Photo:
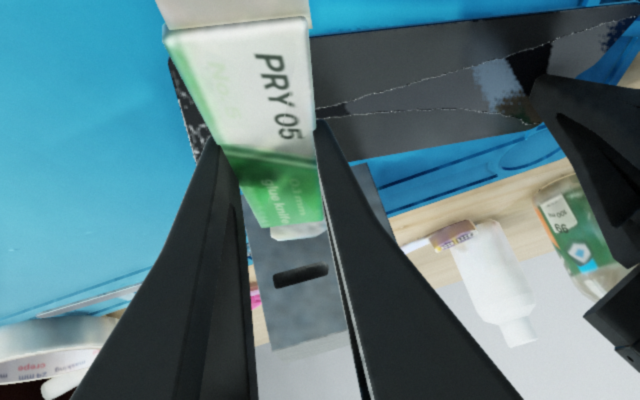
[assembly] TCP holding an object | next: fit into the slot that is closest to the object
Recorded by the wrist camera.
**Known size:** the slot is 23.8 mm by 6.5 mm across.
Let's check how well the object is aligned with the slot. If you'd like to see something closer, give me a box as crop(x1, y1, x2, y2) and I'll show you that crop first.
crop(200, 90, 430, 320)
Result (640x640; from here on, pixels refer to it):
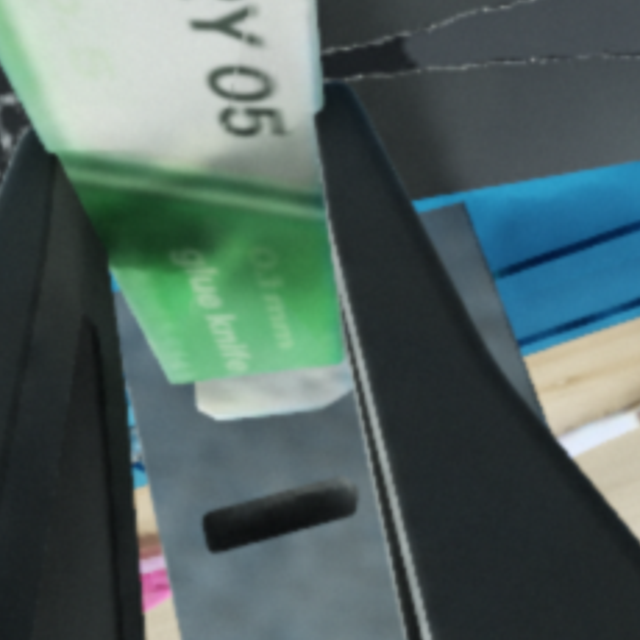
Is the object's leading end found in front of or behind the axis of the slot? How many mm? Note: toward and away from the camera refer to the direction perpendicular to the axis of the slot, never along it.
behind, 6.4 mm
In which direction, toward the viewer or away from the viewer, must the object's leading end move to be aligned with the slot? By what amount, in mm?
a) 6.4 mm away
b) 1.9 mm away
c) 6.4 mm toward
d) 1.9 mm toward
c
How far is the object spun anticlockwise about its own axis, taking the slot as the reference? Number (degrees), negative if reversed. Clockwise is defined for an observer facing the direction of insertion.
-7
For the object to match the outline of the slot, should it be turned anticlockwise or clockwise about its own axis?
anticlockwise
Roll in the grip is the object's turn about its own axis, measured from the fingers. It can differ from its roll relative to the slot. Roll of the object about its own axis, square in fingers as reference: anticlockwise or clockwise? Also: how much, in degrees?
0°
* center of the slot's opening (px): (282, 513)
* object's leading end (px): (274, 414)
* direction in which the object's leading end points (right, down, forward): [0.04, 0.43, 0.90]
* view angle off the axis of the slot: 16°
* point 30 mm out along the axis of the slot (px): (263, 447)
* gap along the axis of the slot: 23.6 mm
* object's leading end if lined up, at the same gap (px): (268, 463)
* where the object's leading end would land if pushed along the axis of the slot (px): (287, 469)
